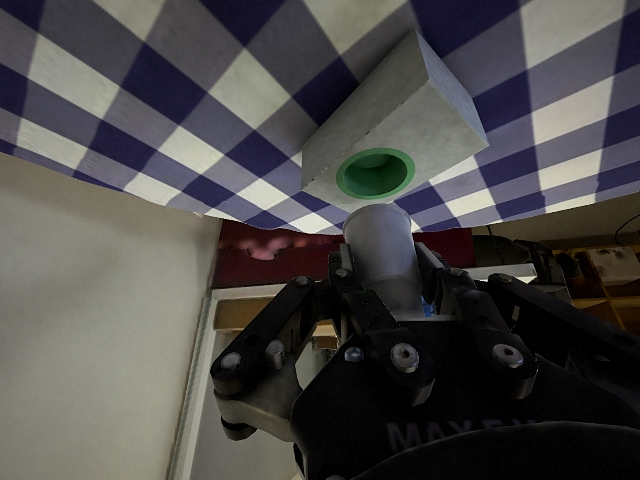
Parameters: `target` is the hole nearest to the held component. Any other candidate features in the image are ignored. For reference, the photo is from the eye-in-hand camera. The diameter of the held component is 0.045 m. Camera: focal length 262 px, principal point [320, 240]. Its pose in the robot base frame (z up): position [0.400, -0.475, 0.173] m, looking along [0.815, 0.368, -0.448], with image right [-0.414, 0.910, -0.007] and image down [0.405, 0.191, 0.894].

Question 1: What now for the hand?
Swing the held component's rear end 2.6 degrees to the left and 12.0 degrees further from the camera, pivoting on its leading end. Move the held component 3 mm to the right and 4 mm nearer to the camera. Then slide it straight in.

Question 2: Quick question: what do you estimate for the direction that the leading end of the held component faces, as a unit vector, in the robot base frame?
[0.19, 0.09, -0.98]

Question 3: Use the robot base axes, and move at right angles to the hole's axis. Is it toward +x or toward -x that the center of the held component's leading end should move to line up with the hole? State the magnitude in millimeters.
-x, 5 mm

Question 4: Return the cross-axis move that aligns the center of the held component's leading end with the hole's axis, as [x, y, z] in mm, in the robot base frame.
[-4.9, -0.7, 0.0]

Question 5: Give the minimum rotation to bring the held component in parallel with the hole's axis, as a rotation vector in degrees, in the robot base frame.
[-5, 11, 0]
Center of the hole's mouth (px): [374, 177]
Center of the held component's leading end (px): [376, 227]
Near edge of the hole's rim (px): [372, 154]
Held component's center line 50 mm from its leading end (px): [387, 295]
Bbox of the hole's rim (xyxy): [342, 153, 407, 195]
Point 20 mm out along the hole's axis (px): [377, 199]
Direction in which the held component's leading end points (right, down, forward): [0.01, -0.78, 0.63]
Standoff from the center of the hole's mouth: 39 mm
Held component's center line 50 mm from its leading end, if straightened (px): [383, 302]
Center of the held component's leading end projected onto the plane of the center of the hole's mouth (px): [371, 181]
